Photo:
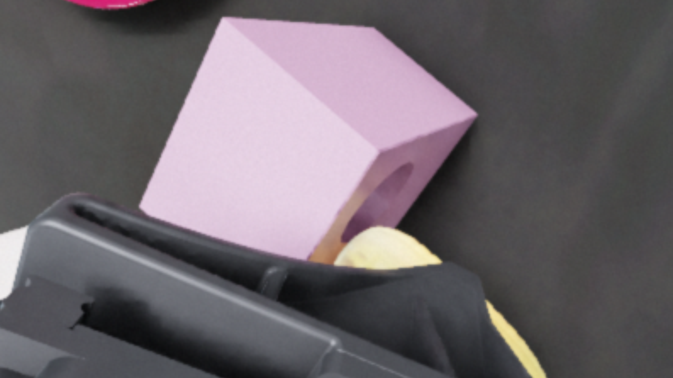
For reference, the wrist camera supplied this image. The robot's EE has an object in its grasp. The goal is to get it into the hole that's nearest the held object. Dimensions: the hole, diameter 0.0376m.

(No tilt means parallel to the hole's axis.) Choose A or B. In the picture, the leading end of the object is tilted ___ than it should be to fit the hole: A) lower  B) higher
A
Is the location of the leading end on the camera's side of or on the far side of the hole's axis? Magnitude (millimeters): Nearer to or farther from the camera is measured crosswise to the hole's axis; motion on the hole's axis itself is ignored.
Unclear from this view: probably between 10.0 mm to the camera's side and 3.0 mm to the far side. A closer look or another angle would help.
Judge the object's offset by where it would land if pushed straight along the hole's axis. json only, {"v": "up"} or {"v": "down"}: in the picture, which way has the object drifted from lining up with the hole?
{"v": "down"}
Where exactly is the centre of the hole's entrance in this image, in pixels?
[378, 203]
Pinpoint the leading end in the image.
[345, 247]
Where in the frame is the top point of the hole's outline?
[413, 163]
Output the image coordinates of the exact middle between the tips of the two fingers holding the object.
[437, 301]
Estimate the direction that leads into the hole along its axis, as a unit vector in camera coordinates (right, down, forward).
[-0.76, -0.65, 0.08]
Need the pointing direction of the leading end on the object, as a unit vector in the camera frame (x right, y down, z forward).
[-0.77, -0.63, 0.09]
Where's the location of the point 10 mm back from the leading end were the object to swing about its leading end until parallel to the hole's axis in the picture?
[367, 267]
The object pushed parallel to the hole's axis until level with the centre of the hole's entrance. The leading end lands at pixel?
[339, 242]
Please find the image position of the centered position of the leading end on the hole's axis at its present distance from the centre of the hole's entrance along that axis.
[384, 208]
